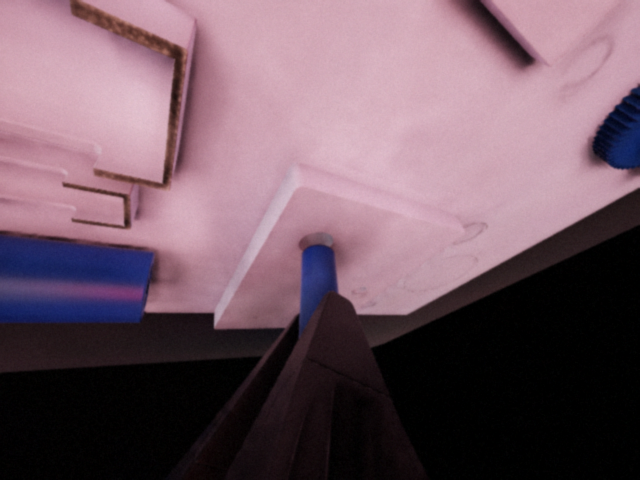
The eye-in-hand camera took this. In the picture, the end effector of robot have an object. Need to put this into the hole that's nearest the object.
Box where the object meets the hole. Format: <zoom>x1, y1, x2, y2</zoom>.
<zoom>260, 200, 380, 320</zoom>
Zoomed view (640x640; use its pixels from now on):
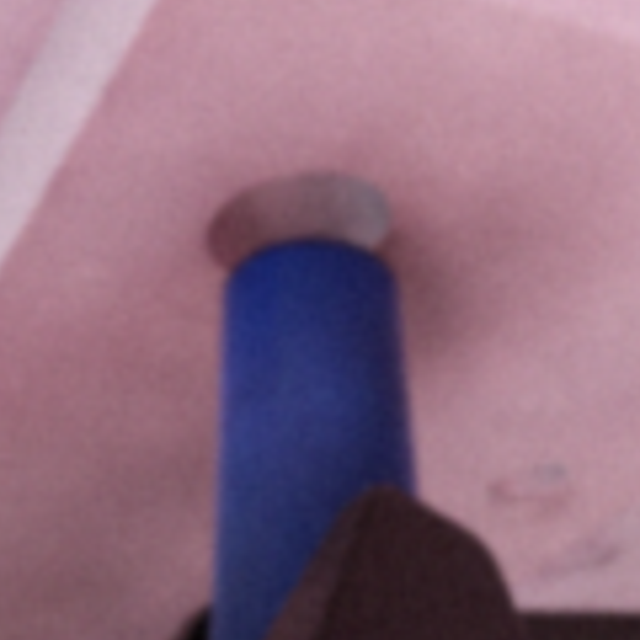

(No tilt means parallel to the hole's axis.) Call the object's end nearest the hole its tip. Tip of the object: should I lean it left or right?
Left.

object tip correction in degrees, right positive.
-8

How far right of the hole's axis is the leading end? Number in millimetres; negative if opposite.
0

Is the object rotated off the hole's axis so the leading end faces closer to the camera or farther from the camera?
farther

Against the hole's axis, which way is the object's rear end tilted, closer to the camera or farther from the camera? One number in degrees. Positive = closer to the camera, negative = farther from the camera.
11
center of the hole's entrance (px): (298, 230)
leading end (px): (311, 295)
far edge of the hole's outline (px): (309, 279)
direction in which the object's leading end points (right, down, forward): [-0.03, -0.70, 0.71]
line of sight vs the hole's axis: 56 degrees

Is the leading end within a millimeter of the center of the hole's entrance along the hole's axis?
no
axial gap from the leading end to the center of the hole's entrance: 7 mm
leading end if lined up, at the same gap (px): (313, 297)
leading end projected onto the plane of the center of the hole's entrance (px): (296, 228)
